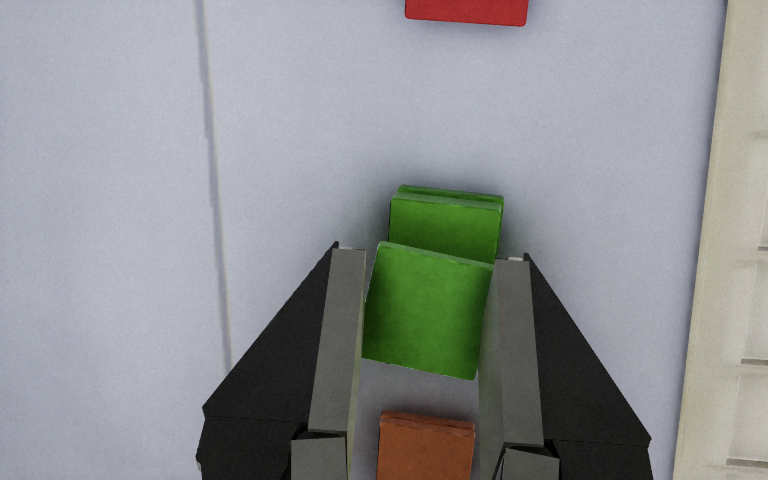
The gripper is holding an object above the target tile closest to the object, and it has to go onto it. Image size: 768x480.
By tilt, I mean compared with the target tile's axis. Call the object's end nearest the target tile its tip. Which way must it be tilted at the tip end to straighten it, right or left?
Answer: right
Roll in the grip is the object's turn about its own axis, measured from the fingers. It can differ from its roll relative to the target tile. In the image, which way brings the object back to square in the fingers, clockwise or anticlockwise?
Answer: anticlockwise
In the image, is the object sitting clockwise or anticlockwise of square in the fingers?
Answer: clockwise
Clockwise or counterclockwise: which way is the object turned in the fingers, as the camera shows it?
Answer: clockwise
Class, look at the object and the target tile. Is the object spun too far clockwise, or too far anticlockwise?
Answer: clockwise
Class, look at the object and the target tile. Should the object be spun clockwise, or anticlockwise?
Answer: anticlockwise
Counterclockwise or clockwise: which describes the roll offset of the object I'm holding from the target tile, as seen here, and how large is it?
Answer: Clockwise, 9°.
